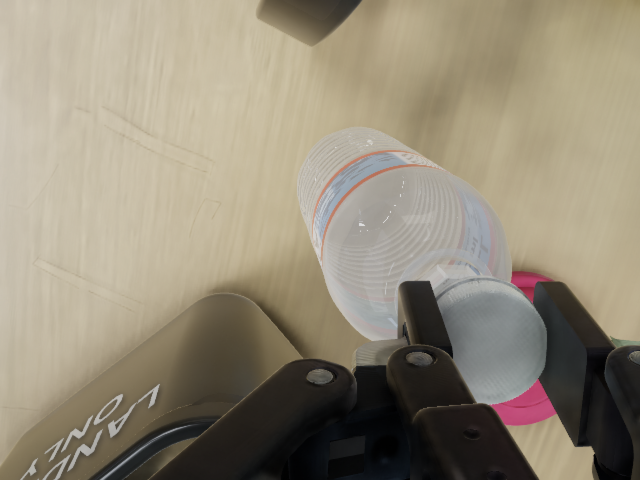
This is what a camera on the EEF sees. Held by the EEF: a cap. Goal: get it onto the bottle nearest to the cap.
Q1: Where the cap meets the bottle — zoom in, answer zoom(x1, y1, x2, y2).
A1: zoom(350, 180, 580, 410)
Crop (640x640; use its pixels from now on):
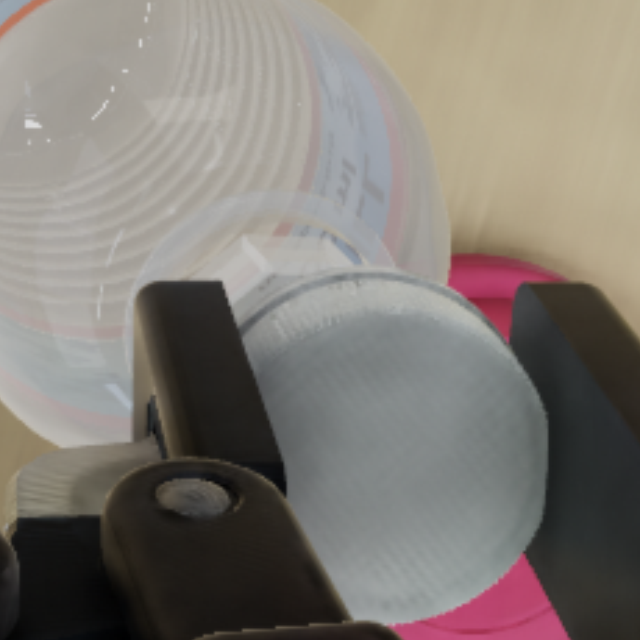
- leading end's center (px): [358, 423]
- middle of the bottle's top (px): [295, 364]
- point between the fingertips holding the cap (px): [358, 382]
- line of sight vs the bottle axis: 27.5°
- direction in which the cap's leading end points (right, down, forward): [0.03, -0.19, 0.98]
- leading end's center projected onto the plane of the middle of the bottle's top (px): [273, 320]
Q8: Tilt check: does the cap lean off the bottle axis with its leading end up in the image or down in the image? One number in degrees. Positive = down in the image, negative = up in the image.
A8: 4.7
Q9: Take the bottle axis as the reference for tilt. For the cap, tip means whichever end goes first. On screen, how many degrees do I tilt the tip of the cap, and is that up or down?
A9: 4.7°, up
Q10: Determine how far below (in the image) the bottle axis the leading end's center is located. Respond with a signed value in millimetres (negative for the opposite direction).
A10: -4.9
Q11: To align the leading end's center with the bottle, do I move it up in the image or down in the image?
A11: down
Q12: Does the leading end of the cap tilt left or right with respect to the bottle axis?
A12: right
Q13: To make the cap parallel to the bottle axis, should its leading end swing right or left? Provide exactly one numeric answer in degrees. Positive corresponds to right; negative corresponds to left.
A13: -8.0
